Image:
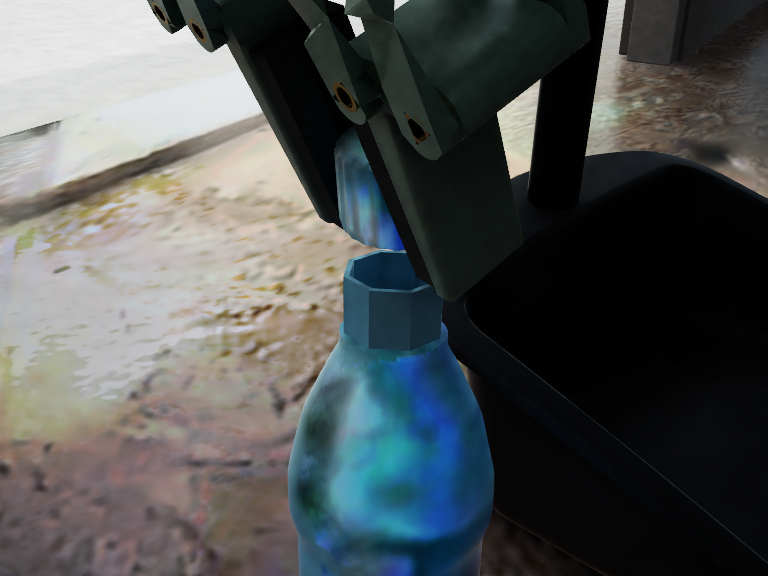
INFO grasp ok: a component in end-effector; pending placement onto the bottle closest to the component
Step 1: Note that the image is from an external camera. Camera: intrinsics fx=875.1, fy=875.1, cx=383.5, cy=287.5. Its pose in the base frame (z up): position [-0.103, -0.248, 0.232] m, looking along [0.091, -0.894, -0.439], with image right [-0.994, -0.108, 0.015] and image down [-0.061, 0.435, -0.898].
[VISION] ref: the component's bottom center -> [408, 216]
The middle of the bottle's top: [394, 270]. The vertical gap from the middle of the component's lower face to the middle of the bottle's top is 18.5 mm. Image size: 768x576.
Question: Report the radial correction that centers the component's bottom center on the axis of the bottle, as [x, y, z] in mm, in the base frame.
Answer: [3.7, -9.8, 0.0]
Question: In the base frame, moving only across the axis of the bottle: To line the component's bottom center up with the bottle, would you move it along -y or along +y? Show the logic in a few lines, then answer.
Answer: Move right ≈ -2.9 mm, along [-1.00, -0.08, 0.00]
Move to the far side ≈ 10.1 mm, along [0.08, -1.00, 0.00]
y: -2.9 × -0.08 + 10.1 × -1.0 = -9.9 mm
Answer: -y
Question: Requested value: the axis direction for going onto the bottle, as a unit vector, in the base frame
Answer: [0.00, 0.00, -1.00]
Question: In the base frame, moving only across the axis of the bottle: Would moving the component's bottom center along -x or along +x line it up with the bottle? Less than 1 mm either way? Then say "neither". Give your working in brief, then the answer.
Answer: Move right ≈ -2.9 mm, along [-1.00, -0.08, 0.00]
Move to the far side ≈ 10.1 mm, along [0.08, -1.00, 0.00]
x: -2.9 × -1.0 + 10.1 × 0.08 = 3.7 mm
Answer: +x
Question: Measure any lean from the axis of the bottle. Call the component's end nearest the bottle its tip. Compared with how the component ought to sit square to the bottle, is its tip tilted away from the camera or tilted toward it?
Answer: Away from the camera
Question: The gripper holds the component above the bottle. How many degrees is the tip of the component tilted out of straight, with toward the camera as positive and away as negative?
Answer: -7°
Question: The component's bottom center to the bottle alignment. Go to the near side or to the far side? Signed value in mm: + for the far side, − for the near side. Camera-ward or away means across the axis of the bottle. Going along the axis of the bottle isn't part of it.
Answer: 10.1
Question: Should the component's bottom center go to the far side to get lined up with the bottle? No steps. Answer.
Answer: yes
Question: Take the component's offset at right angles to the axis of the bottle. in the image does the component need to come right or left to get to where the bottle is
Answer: left
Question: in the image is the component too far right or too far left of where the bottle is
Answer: too far right
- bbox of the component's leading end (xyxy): [340, 186, 476, 251]
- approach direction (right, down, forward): [-0.01, 0.90, 0.44]
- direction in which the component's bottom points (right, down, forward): [0.06, 0.84, 0.54]
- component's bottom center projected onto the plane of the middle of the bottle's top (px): [406, 288]
